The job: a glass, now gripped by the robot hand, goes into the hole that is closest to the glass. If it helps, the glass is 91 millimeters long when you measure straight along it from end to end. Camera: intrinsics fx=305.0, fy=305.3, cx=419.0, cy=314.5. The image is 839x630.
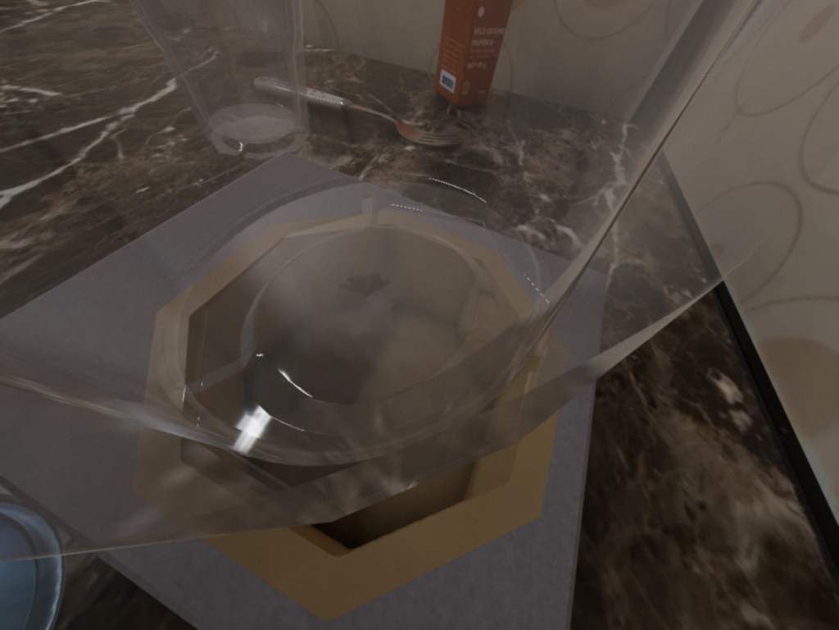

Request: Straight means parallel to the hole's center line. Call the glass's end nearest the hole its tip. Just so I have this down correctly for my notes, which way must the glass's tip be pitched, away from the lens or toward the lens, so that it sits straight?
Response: Away
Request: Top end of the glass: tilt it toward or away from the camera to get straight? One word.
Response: toward
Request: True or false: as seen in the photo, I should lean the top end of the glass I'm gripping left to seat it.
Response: False
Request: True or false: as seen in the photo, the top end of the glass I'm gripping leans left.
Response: True
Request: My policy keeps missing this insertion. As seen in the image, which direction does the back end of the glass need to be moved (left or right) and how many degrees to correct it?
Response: Right, 10.5 degrees
